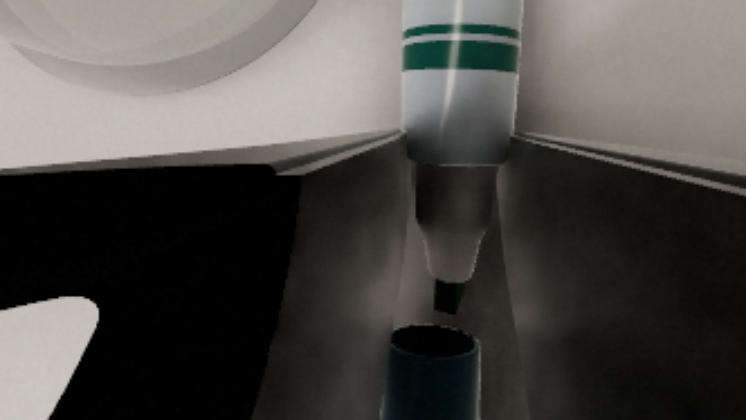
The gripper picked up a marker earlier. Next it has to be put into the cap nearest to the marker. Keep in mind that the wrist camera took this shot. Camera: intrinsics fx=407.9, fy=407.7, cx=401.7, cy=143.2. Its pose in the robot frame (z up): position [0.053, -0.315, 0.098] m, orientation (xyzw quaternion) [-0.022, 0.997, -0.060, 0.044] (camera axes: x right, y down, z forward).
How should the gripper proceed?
Tilt the marker's back end 11° away from the camera, pivoting on its leading end. Shift the marker 2 mm left and 4 mm toward the camera. Then guide it straight in.
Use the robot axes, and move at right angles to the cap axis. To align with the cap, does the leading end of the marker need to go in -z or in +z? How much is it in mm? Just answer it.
+z, 4 mm
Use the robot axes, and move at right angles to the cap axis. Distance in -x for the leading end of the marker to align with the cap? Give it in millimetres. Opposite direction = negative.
-2
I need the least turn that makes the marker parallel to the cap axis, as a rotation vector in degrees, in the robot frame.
[11, 0, 0]
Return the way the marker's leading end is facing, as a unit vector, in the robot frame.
[0.00, 0.98, -0.21]
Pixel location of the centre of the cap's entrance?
[431, 339]
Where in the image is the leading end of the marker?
[447, 308]
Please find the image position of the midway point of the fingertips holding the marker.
[450, 154]
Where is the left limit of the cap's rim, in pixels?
[389, 335]
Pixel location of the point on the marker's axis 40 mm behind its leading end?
[458, 44]
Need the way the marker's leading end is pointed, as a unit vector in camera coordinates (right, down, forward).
[-0.03, 1.00, 0.09]
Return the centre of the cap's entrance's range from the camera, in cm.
6.6 cm
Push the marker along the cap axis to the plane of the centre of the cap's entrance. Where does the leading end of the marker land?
[446, 332]
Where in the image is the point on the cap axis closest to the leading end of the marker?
[432, 314]
